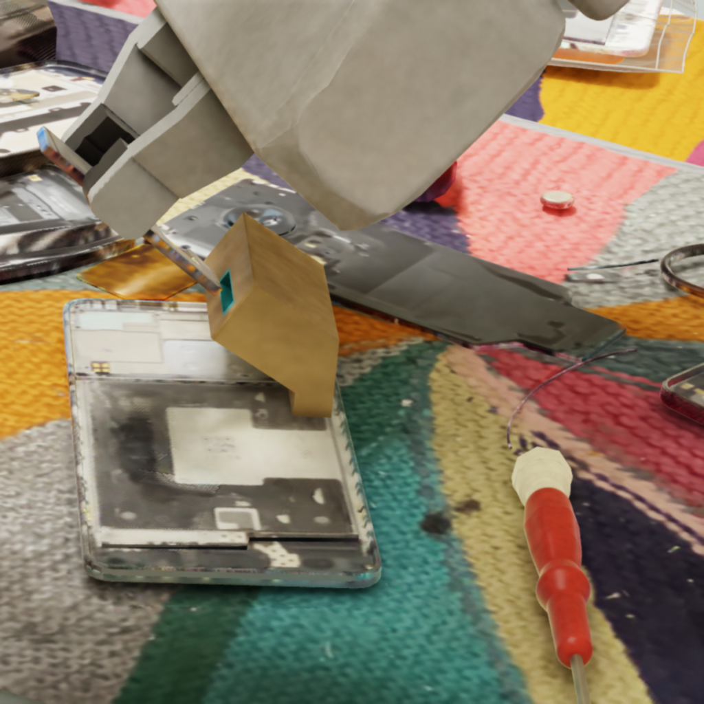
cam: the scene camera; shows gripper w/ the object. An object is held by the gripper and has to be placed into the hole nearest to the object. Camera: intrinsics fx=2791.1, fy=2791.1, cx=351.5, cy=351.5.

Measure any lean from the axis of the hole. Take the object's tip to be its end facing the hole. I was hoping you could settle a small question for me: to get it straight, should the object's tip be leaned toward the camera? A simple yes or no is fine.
Yes
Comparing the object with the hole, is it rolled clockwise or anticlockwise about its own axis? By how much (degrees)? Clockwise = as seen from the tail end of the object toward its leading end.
7° anticlockwise
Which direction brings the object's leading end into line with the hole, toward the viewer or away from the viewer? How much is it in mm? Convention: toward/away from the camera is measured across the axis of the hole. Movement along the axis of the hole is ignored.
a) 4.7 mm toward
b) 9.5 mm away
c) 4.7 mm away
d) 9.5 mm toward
c
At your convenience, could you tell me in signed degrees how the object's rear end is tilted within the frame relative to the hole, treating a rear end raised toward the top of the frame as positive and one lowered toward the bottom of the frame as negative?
+6°
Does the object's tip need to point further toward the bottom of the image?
No
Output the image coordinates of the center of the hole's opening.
(226, 291)
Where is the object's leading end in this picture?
(217, 285)
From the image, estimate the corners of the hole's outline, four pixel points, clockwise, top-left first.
(228, 271), (233, 300), (223, 312), (219, 282)
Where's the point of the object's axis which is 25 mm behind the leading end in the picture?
(152, 231)
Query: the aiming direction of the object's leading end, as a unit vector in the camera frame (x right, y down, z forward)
[0.67, 0.58, 0.46]
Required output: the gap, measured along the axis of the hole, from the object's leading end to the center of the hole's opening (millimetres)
4.5
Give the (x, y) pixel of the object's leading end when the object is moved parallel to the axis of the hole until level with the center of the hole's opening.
(230, 294)
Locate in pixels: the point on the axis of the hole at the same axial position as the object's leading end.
(213, 283)
